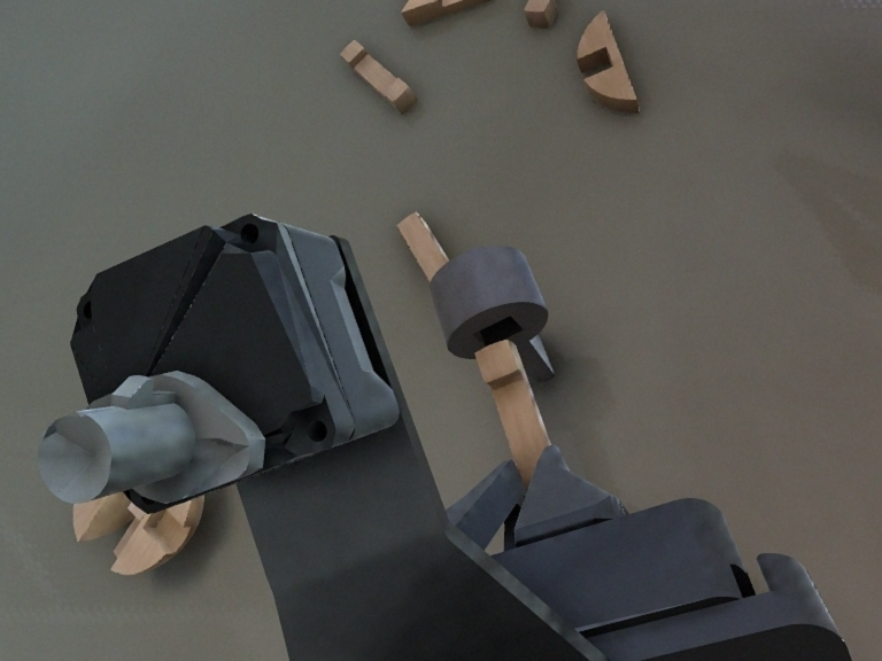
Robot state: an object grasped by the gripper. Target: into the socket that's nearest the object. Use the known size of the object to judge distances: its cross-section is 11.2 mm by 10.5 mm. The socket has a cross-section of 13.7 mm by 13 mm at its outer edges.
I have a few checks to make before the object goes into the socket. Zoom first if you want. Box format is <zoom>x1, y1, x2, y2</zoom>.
<zoom>380, 250, 580, 450</zoom>
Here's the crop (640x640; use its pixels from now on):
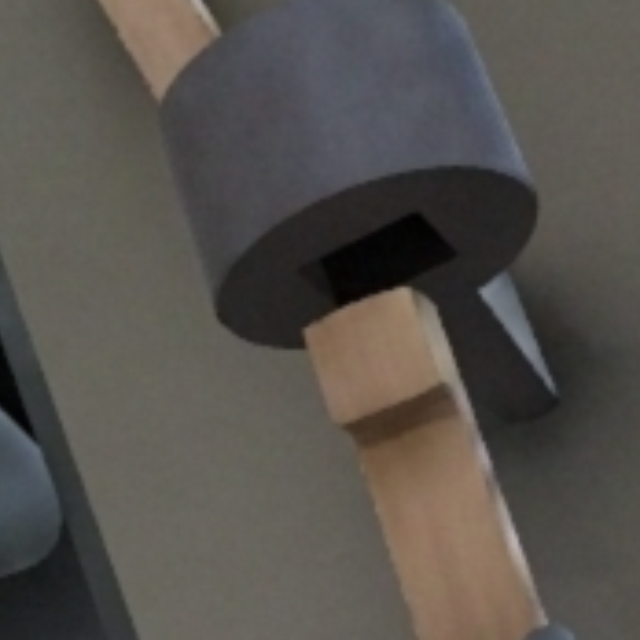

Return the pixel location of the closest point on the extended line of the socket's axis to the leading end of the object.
[397, 313]

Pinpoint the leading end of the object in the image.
[365, 306]

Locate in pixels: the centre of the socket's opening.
[378, 262]

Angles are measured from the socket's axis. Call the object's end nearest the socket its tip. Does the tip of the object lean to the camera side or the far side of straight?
It leans to the camera side, by 7°.

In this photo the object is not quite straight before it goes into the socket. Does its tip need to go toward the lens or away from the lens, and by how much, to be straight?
Away from the lens, 7°

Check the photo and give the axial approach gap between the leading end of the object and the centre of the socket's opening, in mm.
6 mm

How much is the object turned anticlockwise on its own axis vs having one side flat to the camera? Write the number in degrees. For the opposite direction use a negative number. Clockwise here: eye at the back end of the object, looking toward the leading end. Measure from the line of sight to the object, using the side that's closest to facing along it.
12

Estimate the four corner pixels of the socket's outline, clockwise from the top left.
[293, 270], [417, 209], [460, 255], [341, 312]

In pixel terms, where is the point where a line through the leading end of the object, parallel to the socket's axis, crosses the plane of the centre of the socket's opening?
[346, 255]

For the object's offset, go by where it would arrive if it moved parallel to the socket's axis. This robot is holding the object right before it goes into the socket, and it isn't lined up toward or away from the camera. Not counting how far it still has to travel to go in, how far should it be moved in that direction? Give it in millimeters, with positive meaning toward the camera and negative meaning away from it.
-4 mm

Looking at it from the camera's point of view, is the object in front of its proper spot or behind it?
front

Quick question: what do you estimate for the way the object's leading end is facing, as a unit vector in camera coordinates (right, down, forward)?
[-0.28, -0.89, 0.36]
